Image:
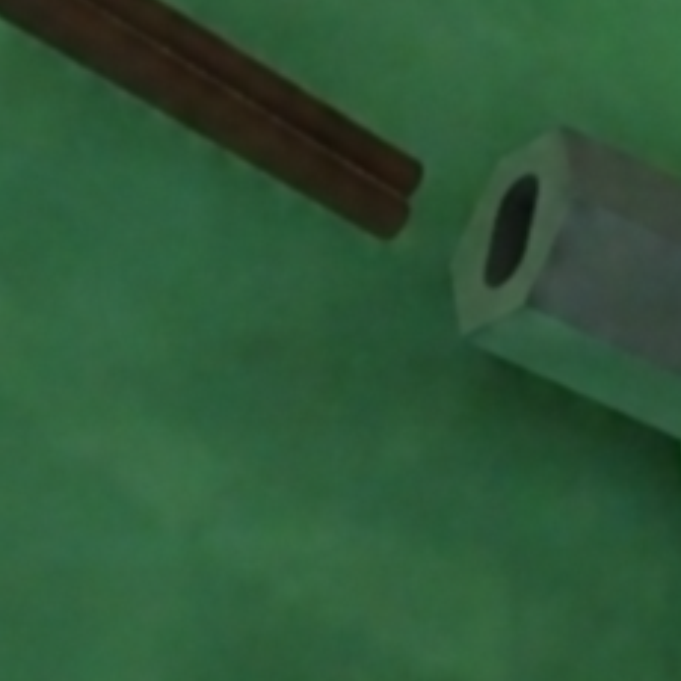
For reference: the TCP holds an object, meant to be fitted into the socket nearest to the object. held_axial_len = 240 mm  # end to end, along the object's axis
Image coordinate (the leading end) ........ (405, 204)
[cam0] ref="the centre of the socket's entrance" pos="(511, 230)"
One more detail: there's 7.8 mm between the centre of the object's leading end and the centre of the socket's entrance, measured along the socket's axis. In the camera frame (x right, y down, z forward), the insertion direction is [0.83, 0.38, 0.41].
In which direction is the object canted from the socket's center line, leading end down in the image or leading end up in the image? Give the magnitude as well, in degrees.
down, 5.9°
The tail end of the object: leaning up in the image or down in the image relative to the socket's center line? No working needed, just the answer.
up
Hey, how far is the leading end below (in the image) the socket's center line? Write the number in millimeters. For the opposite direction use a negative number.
1.6
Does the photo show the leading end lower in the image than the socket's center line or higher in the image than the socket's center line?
lower
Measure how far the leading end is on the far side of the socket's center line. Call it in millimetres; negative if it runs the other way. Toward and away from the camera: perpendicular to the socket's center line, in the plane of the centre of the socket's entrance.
3.4
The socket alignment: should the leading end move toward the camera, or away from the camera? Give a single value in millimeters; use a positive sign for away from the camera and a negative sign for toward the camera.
-3.4
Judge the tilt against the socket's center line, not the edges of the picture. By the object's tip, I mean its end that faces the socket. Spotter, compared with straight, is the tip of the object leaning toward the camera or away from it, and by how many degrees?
Toward the camera, 2.6°
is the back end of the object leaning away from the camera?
yes
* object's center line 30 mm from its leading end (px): (98, 18)
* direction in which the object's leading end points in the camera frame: [0.80, 0.47, 0.37]
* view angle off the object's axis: 69.0°
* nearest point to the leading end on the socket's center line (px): (430, 193)
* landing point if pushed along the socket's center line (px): (486, 241)
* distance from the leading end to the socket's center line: 3.8 mm
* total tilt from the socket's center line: 6.4°
